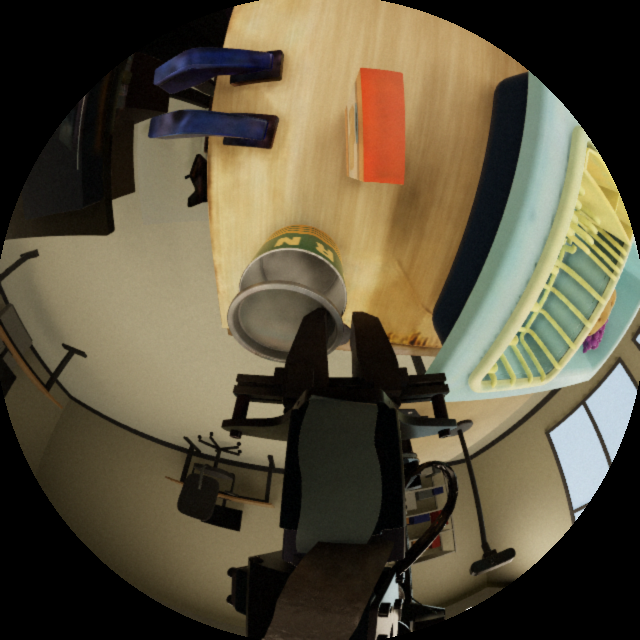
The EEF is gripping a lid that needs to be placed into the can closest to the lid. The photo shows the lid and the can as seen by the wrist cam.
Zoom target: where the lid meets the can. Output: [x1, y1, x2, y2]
[220, 210, 410, 400]
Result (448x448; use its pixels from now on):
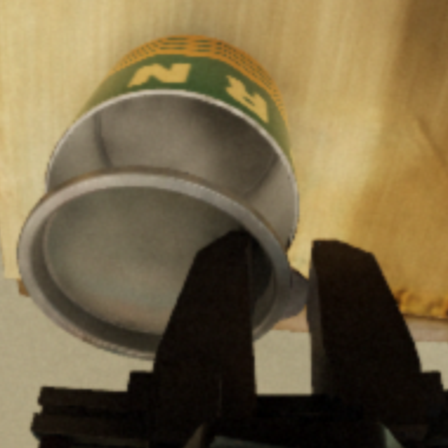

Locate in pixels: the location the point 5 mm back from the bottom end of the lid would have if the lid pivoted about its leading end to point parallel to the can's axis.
[152, 273]

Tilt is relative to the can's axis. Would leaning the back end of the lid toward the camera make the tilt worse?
No

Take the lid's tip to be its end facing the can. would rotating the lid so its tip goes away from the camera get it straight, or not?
yes

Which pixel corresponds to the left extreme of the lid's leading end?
[41, 236]

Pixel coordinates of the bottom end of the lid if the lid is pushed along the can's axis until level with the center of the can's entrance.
[158, 244]

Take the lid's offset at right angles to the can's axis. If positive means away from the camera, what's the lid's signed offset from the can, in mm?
+10.5 mm

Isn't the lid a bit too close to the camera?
No

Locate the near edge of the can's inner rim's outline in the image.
[197, 97]

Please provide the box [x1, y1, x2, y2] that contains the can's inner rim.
[49, 93, 294, 304]

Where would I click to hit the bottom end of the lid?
[155, 260]

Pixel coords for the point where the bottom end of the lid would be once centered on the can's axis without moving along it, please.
[165, 227]

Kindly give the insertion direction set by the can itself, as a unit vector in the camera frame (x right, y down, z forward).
[0.02, -0.62, 0.78]

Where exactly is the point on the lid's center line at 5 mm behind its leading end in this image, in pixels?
[152, 275]

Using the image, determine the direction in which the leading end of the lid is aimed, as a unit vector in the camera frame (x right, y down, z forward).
[0.03, -0.72, 0.69]

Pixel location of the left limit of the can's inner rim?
[48, 185]

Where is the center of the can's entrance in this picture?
[168, 212]
